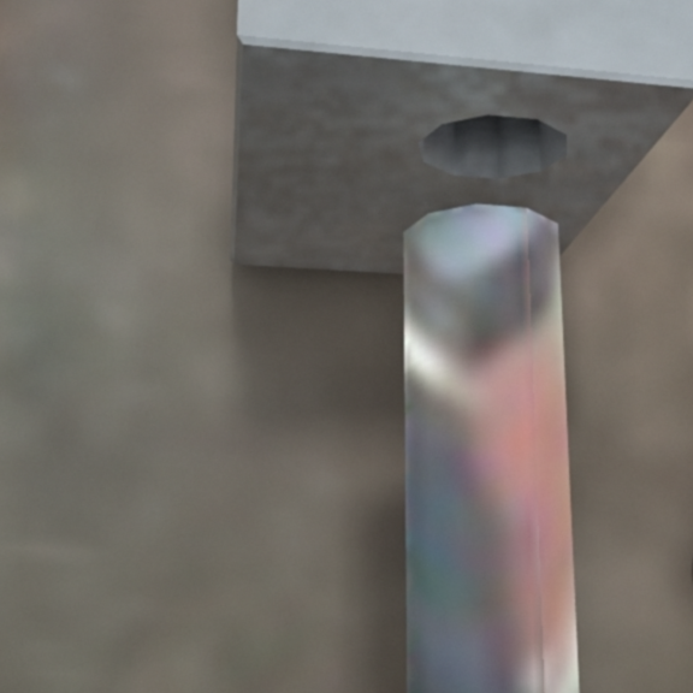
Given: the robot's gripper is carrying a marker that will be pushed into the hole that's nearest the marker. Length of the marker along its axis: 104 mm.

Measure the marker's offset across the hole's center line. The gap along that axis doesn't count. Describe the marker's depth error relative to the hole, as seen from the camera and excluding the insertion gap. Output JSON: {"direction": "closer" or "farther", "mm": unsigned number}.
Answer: {"direction": "closer", "mm": 7.9}

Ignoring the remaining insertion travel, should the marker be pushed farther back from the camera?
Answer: Yes.

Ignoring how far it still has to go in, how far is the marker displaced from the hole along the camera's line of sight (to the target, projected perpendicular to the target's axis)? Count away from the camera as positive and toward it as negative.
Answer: -7.9 mm

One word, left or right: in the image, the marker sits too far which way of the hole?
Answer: left

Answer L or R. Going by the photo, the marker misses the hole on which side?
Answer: L

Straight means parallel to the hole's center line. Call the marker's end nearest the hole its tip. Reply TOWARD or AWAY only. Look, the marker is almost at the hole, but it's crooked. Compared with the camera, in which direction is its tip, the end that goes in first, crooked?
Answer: AWAY
